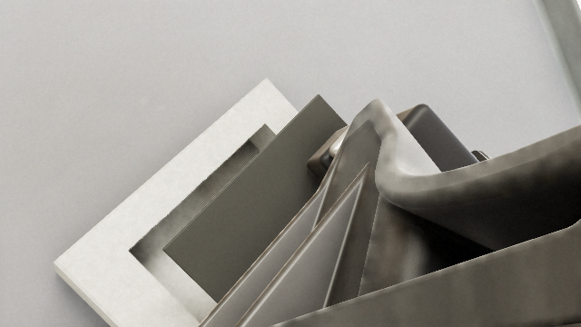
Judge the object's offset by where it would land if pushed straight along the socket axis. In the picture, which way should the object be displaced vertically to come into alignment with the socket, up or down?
Up
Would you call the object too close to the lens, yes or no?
No
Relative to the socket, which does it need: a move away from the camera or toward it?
toward
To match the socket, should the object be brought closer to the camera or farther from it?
Closer
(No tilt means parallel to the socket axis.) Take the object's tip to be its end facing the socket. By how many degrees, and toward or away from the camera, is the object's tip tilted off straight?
8 degrees, away from the camera.
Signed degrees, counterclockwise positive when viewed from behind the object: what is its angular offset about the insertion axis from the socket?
+2
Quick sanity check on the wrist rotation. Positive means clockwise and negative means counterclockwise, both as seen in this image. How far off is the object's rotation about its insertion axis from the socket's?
-2°
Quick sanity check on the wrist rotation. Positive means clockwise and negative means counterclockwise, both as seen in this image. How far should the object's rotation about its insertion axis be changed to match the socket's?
2°
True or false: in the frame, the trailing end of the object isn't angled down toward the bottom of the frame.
False
